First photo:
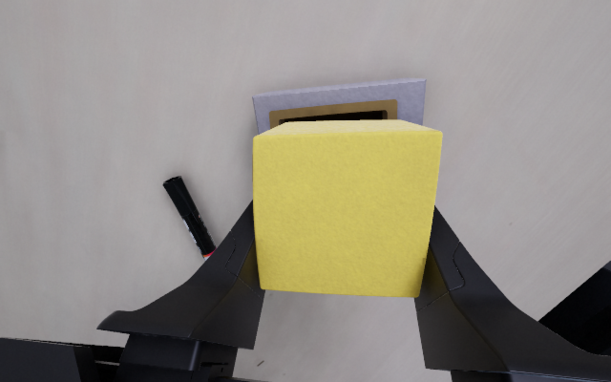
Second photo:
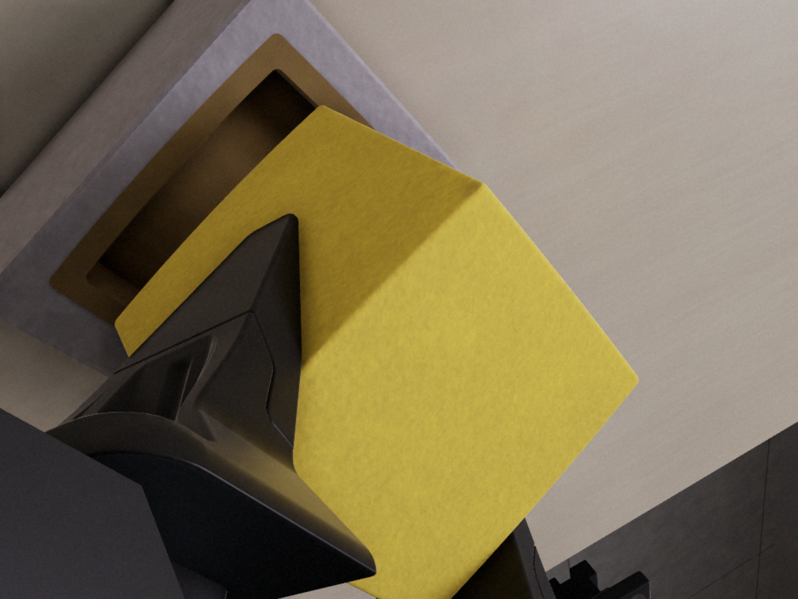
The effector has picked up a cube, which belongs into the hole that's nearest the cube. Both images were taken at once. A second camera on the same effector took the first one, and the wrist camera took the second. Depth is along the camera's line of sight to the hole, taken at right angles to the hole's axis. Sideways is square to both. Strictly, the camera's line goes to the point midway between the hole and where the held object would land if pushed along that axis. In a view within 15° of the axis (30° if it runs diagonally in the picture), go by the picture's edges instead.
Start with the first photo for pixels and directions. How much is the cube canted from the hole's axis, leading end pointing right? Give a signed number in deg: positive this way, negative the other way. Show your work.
Leading end at (340, 177)
50 mm back along its center line: (340, 214)
If it were straight, that would be at (341, 224)
The difference has a component of 1.8 px left
At about 2.66 px/mm, that's 1.8 / 2.66 = 0.7 mm
Its rear end leans asin(0.7 / 50) = 1° that way, so its leading end points right
=> 1
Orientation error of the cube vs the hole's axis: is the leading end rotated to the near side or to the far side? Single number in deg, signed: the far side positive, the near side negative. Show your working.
Leading end at (340, 177)
50 mm back along its center line: (340, 214)
If it were straight, that would be at (341, 224)
The difference has a component of 9.9 px to the near side
At about 2.29 px/mm, that's 9.9 / 2.29 = 4.3 mm
Its rear end leans asin(4.3 / 50) = 5° that way, so its leading end points to the far side
=> 5
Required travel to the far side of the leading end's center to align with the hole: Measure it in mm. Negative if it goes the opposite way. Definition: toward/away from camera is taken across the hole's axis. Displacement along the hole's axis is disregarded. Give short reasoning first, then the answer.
The first photo: leading end at (340, 177), hole at (333, 166)
The second photo: leading end at (312, 296), hole at (279, 252)
Let g be the gap along the axis, d the offset away from the first photo's camera, and s the offset to the right in the first photo
s ≈ 4.0 mm
In the first photo it looks 5.9 mm out along the axis: 0.32 g + 0.95 d - 0.04 s = 5.9
In the second photo it looks 11.9 mm out along the axis: 0.5 g + 0.16 d + 0.85 s = 11.9
Solving: g = 16.8 mm, d = 0.7 mm
=> -0.7
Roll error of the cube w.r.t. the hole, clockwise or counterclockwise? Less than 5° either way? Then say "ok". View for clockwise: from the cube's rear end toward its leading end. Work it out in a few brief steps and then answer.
Across its leading end, its midline runs from (285, 176) to (398, 177)
Matched to the hole, that would run from (285, 179) to (398, 174)
So it's rolled about 3° clockwise
=> ok
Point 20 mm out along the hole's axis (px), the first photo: (333, 178)
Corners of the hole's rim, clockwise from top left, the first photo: (276, 118), (388, 109), (385, 209), (289, 212)
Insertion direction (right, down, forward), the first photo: [0.11, -0.41, 0.91]
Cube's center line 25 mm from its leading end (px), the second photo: (361, 344)
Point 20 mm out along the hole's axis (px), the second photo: (307, 290)
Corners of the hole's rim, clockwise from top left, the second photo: (274, 60), (444, 231), (283, 405), (78, 278)
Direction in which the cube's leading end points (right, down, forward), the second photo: [-0.48, -0.38, 0.79]
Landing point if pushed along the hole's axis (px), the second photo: (288, 264)
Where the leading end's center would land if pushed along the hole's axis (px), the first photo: (340, 167)
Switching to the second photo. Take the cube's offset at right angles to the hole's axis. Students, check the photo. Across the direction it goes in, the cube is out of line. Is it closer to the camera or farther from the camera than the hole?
Farther
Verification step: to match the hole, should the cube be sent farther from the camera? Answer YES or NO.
NO
